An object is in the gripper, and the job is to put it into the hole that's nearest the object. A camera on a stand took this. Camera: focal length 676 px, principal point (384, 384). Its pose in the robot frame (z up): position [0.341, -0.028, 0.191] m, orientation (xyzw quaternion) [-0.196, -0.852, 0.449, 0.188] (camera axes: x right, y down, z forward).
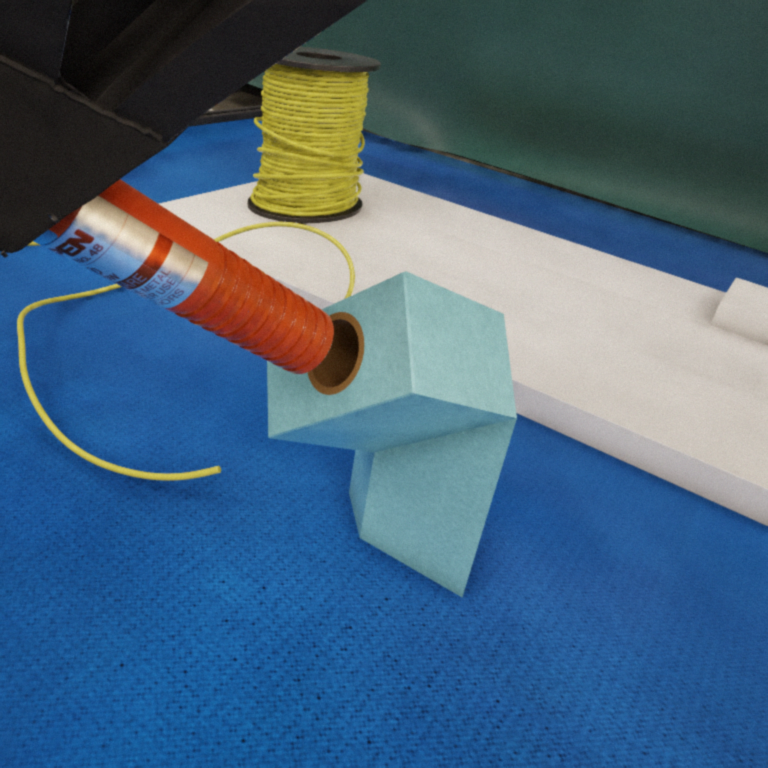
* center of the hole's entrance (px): (334, 353)
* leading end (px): (308, 343)
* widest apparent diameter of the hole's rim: 69 px
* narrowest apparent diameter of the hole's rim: 45 px
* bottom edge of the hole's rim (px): (325, 386)
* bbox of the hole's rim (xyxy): [311, 319, 358, 387]
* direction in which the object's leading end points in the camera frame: [0.57, 0.33, 0.75]
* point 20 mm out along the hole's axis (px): (272, 336)
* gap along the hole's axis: 11 mm
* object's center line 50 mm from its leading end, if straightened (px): (109, 287)
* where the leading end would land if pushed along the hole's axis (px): (340, 351)
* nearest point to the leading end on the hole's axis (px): (302, 344)
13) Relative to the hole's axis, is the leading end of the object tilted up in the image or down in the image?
down
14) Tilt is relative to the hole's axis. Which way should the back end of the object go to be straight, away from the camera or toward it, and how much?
Away from the camera, 4 degrees.
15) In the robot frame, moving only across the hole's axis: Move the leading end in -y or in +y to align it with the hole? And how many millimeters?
-y, 2 mm
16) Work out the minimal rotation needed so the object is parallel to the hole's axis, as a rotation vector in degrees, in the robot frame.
[-1, 12, 0]
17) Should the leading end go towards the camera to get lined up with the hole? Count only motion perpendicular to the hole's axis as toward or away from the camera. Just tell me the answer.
no
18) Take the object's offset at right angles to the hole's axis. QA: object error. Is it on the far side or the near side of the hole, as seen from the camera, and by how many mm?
Near side, 2 mm
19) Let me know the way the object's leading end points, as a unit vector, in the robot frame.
[-0.80, -0.06, -0.59]
